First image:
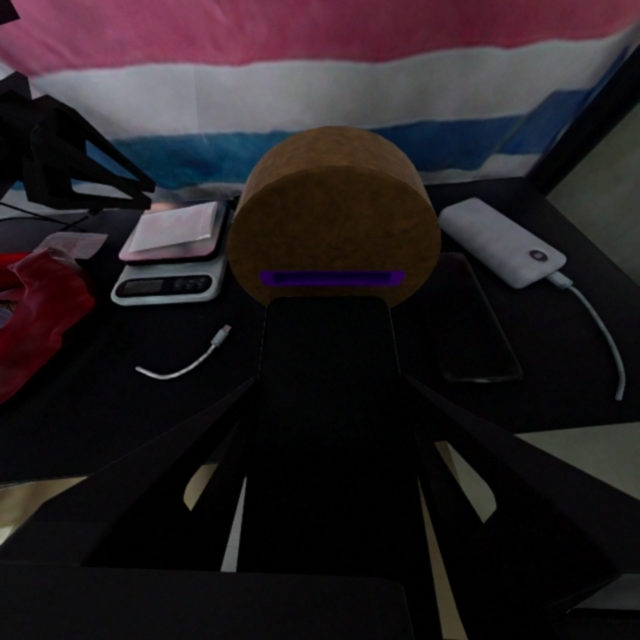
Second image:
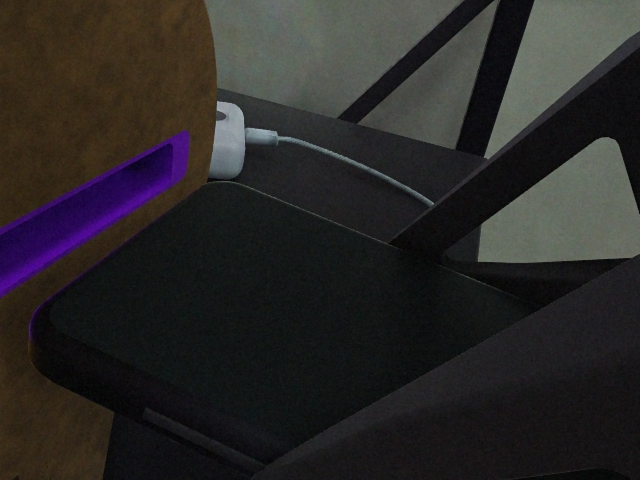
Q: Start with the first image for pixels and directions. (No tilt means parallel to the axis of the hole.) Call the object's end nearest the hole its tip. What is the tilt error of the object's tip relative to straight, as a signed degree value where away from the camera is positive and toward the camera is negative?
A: -5°

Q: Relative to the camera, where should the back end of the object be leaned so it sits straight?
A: Toward the camera

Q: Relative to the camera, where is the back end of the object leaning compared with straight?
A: Away from the camera

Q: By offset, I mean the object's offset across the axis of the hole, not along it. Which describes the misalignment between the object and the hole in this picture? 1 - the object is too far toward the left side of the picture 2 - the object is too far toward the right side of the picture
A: 1

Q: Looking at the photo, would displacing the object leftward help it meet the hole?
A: No
